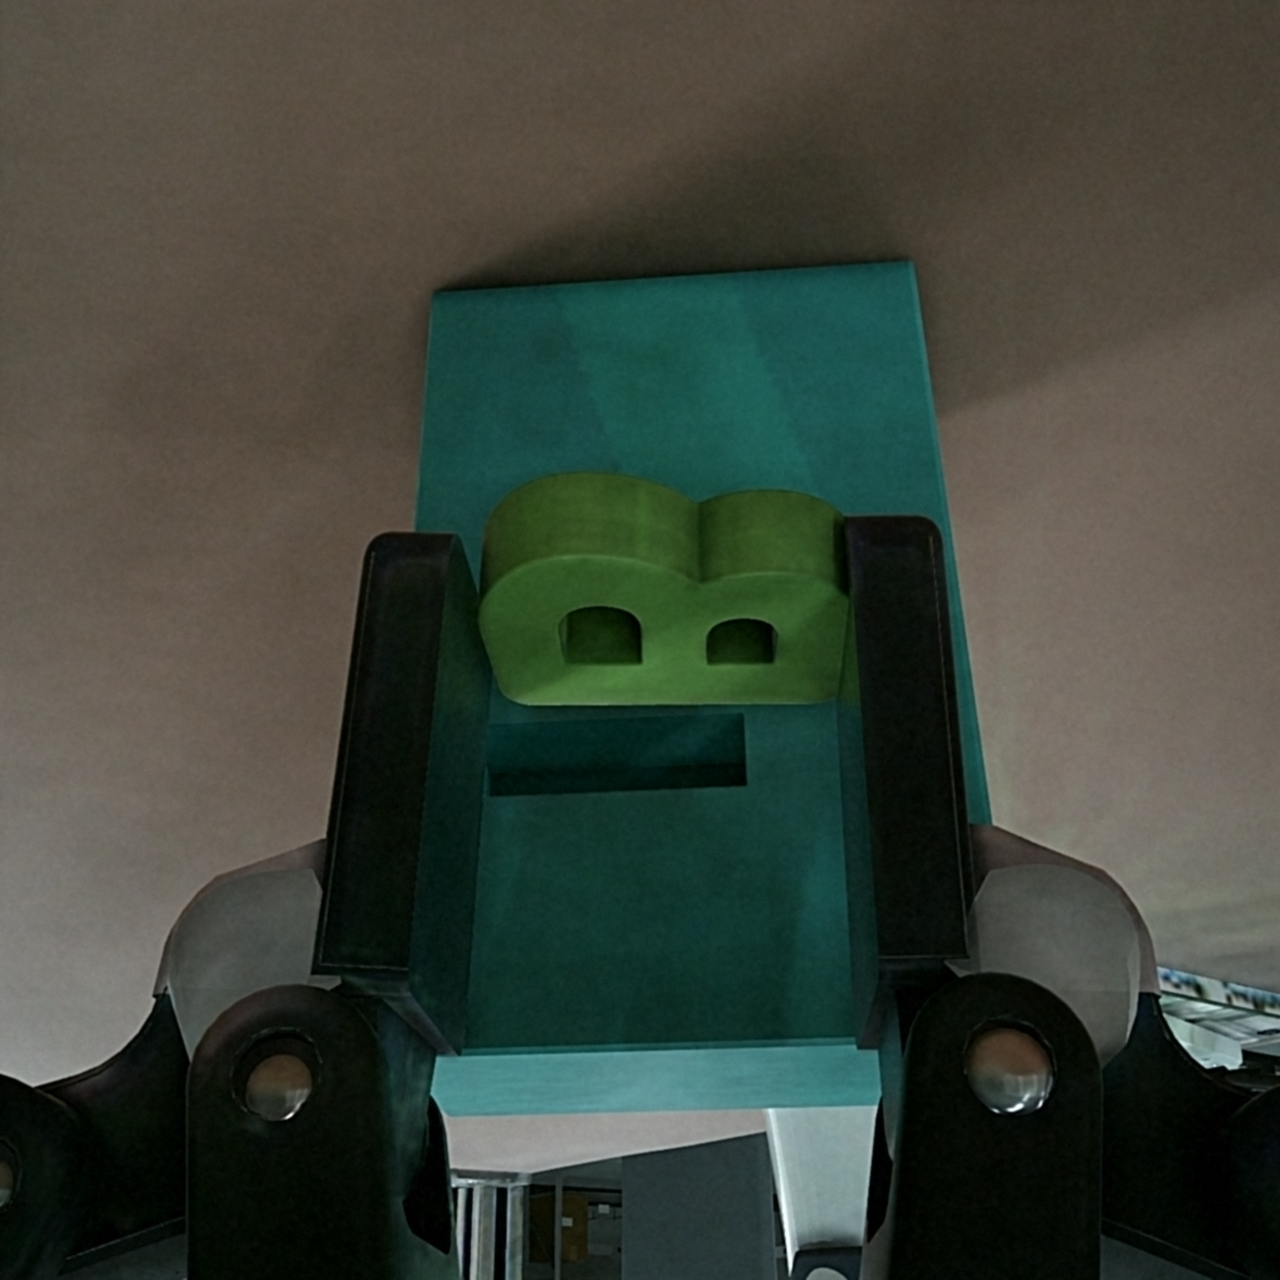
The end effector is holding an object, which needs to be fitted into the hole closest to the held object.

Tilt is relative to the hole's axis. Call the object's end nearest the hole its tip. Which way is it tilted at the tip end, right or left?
left

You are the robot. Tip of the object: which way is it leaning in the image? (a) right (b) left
b

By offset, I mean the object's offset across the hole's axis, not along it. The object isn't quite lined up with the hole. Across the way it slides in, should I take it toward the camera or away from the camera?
away

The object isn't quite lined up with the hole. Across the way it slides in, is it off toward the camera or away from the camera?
toward

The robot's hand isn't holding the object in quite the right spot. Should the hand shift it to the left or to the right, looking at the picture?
It should shift it to the left.

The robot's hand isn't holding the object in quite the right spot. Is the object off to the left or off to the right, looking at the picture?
It's off to the right.

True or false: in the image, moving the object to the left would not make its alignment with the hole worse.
True
